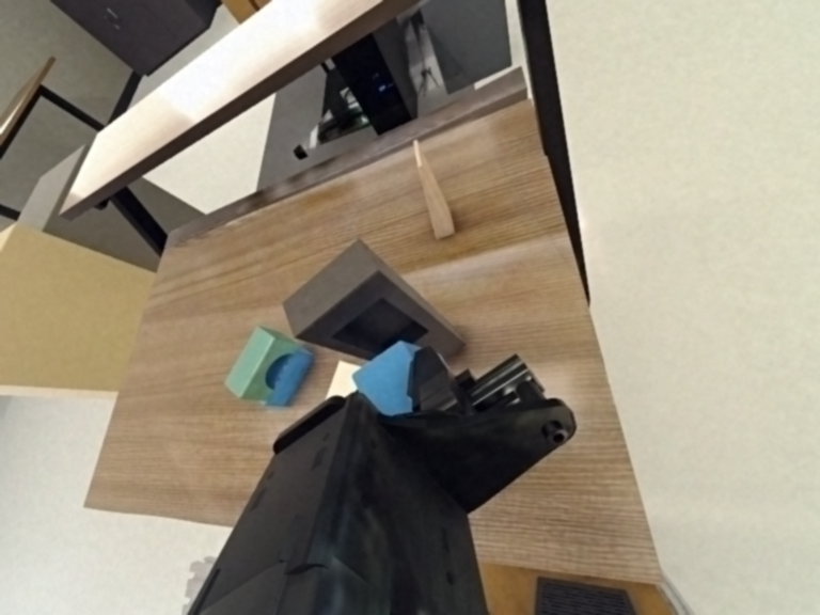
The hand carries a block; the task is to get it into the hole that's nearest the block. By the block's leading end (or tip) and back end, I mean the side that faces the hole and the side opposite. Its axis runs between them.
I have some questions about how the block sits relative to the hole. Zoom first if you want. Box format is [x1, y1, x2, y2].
[280, 250, 490, 460]
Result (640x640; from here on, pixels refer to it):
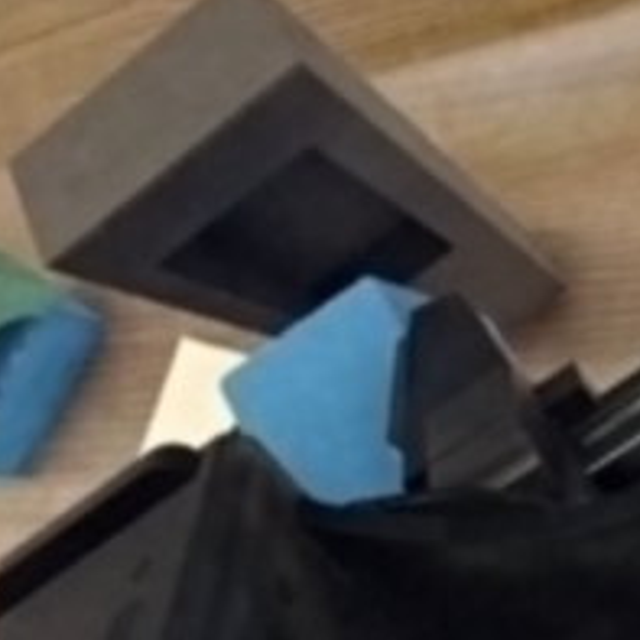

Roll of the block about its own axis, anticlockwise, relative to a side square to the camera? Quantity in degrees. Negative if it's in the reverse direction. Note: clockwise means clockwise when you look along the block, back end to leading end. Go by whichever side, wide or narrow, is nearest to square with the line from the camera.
17.8

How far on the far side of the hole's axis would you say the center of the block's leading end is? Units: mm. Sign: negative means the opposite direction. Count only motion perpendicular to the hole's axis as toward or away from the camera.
0

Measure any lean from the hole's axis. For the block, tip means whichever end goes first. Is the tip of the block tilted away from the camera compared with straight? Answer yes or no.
no

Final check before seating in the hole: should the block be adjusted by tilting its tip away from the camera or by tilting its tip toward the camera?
It should be adjusted by tilting its tip 6.0° away from the camera.

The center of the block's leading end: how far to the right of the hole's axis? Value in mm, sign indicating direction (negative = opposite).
-1
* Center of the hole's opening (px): (327, 255)
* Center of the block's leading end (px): (371, 341)
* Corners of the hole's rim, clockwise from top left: (154, 267), (309, 144), (456, 247), (340, 333)
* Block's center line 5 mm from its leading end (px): (384, 366)
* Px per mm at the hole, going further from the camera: 2.4
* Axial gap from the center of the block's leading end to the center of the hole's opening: 19 mm
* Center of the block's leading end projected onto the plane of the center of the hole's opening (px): (324, 257)
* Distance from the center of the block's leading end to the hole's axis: 1 mm
